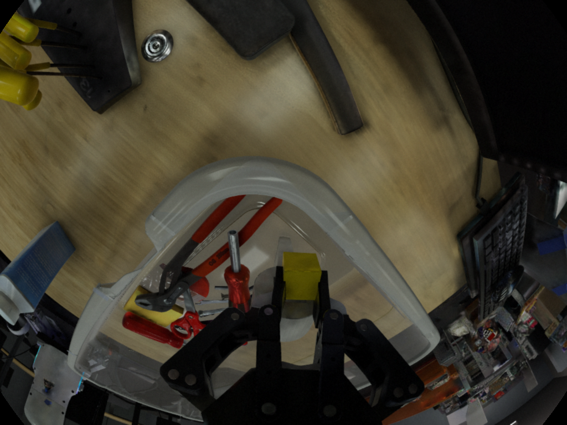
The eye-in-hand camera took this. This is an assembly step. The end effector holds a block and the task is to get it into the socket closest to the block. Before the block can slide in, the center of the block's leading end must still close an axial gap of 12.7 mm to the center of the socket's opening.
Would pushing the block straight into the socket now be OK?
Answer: No. Swing the block's tail end 8 deg right and 8 deg toward the camera, pivoting on its leading end. Roll it 2 deg counterclockwise, as seen from its tail end. Move the block 6 mm left and 9 mm away from the camera. Then slide it straight in.
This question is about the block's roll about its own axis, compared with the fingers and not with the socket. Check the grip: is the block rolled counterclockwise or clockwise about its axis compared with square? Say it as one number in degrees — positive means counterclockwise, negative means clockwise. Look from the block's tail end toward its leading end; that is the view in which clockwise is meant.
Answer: 5
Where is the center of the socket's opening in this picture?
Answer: (289, 289)
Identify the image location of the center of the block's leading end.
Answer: (297, 289)
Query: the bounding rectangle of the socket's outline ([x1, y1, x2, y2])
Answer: [273, 276, 306, 303]
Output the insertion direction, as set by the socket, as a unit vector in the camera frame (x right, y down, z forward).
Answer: [-0.18, 0.86, 0.48]
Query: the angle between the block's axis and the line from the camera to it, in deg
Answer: 52 deg
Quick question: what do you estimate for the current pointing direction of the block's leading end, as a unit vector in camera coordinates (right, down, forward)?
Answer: [-0.09, 0.94, 0.33]
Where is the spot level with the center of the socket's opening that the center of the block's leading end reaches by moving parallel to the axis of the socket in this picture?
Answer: (293, 299)
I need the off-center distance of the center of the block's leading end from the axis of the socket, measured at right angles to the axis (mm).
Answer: 11 mm
